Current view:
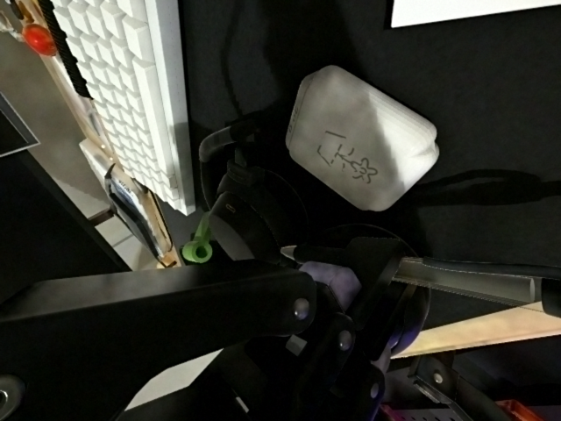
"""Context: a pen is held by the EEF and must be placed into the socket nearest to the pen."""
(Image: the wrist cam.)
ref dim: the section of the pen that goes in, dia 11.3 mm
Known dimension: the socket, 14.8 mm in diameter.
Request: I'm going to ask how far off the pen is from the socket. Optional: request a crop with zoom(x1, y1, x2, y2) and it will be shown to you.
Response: zoom(170, 130, 370, 330)
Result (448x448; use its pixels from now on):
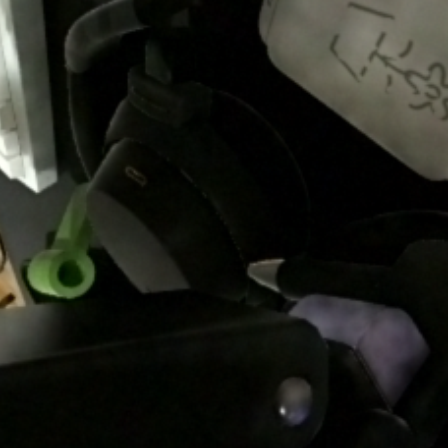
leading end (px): x=252, y=270
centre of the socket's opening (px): x=71, y=273
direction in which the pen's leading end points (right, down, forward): [-0.58, 0.04, 0.81]

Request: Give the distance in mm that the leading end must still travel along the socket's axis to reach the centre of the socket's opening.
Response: Unclear at this size: about 145 to 175 mm. A closer look would help.
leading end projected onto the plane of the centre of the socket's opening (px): x=74, y=261
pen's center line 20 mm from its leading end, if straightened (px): x=299, y=272

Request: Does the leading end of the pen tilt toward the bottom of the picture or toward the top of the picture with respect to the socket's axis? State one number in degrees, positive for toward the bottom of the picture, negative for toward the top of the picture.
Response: -4

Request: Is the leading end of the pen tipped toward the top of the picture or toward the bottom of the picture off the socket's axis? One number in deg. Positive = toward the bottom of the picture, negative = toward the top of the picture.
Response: -4
